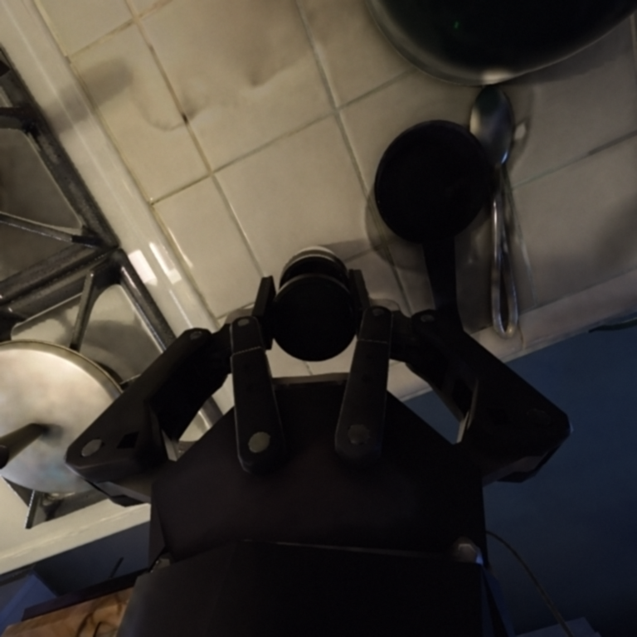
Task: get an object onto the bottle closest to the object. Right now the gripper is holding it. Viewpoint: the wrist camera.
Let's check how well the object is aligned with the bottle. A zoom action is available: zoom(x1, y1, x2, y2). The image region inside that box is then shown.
zoom(210, 230, 390, 410)
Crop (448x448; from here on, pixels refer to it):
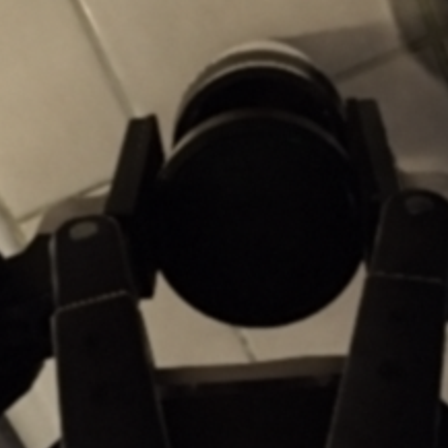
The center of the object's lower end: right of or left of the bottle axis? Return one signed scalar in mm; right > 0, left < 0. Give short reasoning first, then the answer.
Leading end at (259, 209), bottle at (261, 156)
Gap along the axis ≈ 6.5 mm
Pushed straight on, it lands at (259, 202)
Its miss has a component of 1.6 px left
Scale that way ≈ 4.49 px/mm
Offset = 1.6 / 4.49 = 0.4 mm
Final answer: -0.4
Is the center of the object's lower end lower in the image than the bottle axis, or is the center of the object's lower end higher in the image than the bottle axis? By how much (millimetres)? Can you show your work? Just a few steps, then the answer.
Leading end at (259, 209), bottle at (261, 156)
Gap along the axis ≈ 6.5 mm
Pushed straight on, it lands at (259, 202)
Its miss has a component of 45.7 px down in the image
Scale that way ≈ 4.39 px/mm
Offset = 45.7 / 4.39 = 10.4 mm
Final answer: Lower, 10.4 mm
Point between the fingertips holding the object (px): (256, 142)
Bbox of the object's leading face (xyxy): [157, 107, 362, 303]
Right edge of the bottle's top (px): (351, 156)
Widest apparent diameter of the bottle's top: 179 px
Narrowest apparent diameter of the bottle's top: 175 px
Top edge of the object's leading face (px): (258, 106)
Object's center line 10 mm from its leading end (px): (258, 223)
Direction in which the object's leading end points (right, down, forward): [0.00, -0.31, 0.95]
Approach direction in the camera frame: [0.00, -0.27, 0.96]
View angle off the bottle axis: 11°
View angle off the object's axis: 17°
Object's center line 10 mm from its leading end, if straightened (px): (258, 222)
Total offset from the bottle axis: 10.4 mm
